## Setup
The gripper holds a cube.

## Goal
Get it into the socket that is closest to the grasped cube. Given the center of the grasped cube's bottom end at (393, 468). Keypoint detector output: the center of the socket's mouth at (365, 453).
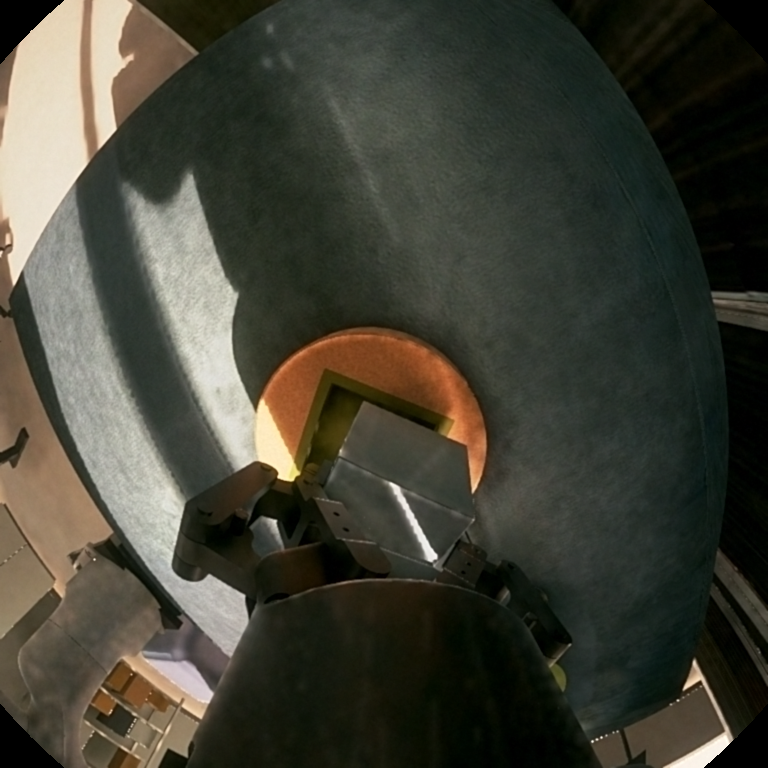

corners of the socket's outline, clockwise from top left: (331, 382), (440, 426), (395, 513), (299, 475)
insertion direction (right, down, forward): [0.10, -0.26, 0.96]
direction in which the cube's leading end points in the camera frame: [0.10, -0.28, 0.95]
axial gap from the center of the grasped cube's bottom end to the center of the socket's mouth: 8.7 mm
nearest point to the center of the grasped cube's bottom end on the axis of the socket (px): (363, 459)
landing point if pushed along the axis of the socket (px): (394, 462)
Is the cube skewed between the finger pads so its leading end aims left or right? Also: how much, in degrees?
0°
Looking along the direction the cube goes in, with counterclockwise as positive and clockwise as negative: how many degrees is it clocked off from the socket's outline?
-2°
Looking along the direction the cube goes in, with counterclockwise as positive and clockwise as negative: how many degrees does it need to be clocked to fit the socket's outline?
2°
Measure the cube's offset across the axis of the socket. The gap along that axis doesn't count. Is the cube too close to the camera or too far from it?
Too far
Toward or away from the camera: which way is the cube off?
Away from the camera
